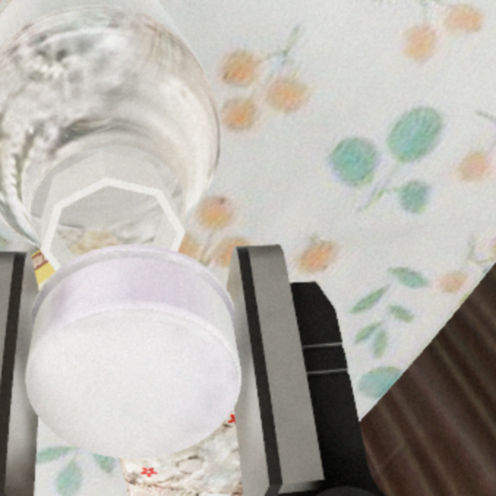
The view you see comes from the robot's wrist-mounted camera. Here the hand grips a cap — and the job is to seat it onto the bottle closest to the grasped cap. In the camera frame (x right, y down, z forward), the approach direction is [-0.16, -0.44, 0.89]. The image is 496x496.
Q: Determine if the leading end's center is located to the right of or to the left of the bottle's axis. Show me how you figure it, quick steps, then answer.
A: Leading end at [133, 330], bottle at [113, 242]
Gap along the axis ≈ 23.1 mm
Pushed straight on, it lands at [118, 248]
Its miss has a component of 3.7 px to the right
Scale that way ≈ 5.6 px/mm
Offset = 3.7 / 5.6 = 0.7 mm
So: Right
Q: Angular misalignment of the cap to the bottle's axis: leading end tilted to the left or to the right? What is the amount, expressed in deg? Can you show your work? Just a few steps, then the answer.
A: Leading end at [133, 330]
10 mm back along its center line: [133, 374]
If it were straight, that would be at [141, 374]
The difference has a component of 7.6 px to the left
At about 7.1 px/mm, that's 7.6 / 7.1 = 1.1 mm
Its rear end leans asin(1.1 / 10) = 6° that way, so its leading end points to the right
So: 6° right
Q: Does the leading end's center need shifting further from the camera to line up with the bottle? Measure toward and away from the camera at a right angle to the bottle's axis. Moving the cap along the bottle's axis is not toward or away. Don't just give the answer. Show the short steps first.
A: Leading end at [133, 330], bottle at [113, 242]
Gap along the axis ≈ 23.1 mm
Pushed straight on, it lands at [118, 248]
Its miss has a component of 7.6 px further from the camera
Scale that way ≈ 4.71 px/mm
Offset = 7.6 / 4.71 = 1.6 mm
So: No
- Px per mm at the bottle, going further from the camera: 4.7
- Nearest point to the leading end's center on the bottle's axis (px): [127, 322]
